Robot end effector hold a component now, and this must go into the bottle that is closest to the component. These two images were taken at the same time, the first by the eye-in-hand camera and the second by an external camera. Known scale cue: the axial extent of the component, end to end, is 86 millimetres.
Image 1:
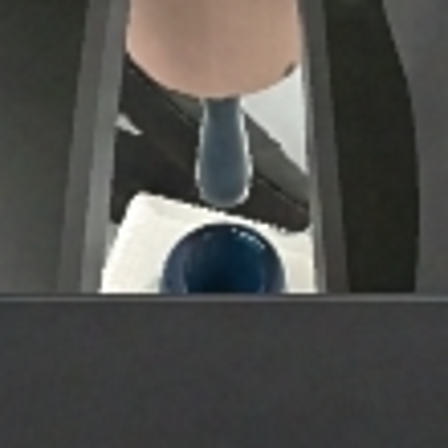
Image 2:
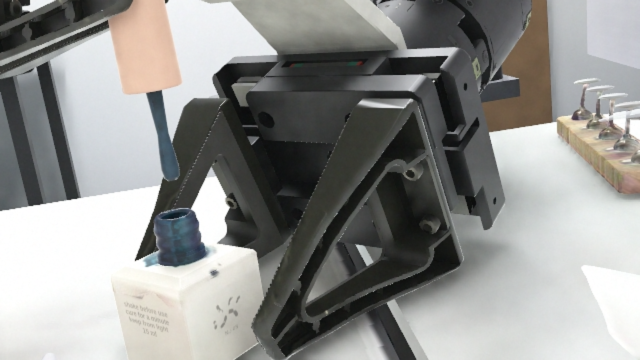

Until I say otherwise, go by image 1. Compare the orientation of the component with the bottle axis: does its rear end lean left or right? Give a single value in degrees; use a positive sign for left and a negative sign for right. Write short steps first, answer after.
Leading end at (224, 193)
20 mm back along its center line: (220, 57)
If it were straight, that would be at (221, 52)
The difference has a component of 0.8 px left
At about 12.42 px/mm, that's 0.8 / 12.42 = 0.1 mm
Its rear end leans asin(0.1 / 20) = 0° that way
Answer: 0

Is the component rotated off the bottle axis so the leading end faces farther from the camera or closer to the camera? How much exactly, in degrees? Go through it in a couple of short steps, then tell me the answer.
Leading end at (224, 193)
20 mm back along its center line: (220, 57)
If it were straight, that would be at (221, 52)
The difference has a component of 5.1 px closer to the camera
At about 9.81 px/mm, that's 5.1 / 9.81 = 0.5 mm
Its rear end leans asin(0.5 / 20) = 1° that way, so its leading end points farther from the camera
Answer: Farther, 1°

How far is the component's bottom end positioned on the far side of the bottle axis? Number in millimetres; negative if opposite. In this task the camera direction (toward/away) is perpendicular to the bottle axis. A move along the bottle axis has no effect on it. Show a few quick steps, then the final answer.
Image 1: leading end at (224, 193), bottle at (223, 269)
Image 2: leading end at (172, 179), bottle at (174, 214)
Let g be the gap along the axis, d the offset away from image 1's camera, and s the offset to the right in image 1
s ≈ 0.2 mm
In image 1 it looks 6.5 mm out along the axis: 0.51 g + 0.86 d = 6.5
In image 2 it looks 9.1 mm out along the axis: 0.96 g - 0.15 d - 0.23 s = 9.1
Solving: g = 9.8 mm, d = 1.7 mm
Answer: 1.7

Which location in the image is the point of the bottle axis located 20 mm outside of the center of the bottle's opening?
(221, 142)

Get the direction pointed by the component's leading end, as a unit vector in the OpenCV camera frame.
[0.01, 0.71, 0.70]

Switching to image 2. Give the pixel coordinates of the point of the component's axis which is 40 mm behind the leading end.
(140, 30)

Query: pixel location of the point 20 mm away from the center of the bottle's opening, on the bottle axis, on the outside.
(160, 143)

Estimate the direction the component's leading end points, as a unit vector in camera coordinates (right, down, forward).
[0.15, 0.96, 0.25]

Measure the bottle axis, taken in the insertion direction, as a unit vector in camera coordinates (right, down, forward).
[0.13, 0.96, 0.26]

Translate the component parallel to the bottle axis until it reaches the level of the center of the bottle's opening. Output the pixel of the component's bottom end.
(179, 214)

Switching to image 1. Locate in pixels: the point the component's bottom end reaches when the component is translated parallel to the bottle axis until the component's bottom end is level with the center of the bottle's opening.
(225, 253)

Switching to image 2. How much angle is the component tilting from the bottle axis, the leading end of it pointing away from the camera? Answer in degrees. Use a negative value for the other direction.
-1

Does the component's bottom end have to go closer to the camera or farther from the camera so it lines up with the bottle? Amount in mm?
Farther, 1.1 mm

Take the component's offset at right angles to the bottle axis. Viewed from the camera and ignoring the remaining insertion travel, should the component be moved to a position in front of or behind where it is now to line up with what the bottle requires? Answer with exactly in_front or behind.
behind

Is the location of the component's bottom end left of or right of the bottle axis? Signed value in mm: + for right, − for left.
1.4
